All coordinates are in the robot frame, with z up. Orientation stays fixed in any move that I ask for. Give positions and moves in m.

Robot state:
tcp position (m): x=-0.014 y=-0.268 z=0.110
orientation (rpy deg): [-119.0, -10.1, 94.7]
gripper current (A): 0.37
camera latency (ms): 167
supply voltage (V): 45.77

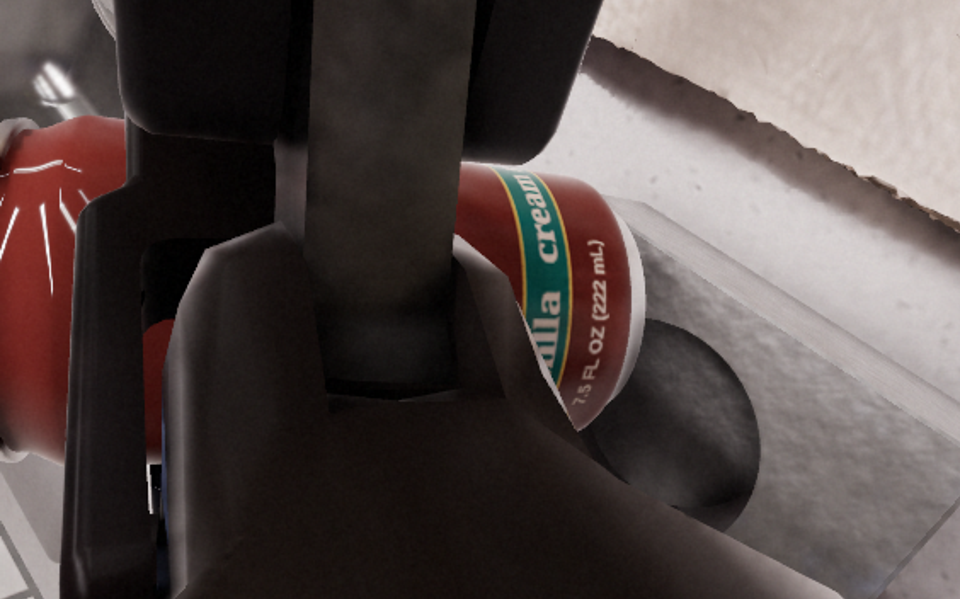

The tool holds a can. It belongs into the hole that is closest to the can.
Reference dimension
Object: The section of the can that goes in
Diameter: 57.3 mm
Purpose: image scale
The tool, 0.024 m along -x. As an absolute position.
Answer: x=-0.038 y=-0.268 z=0.110
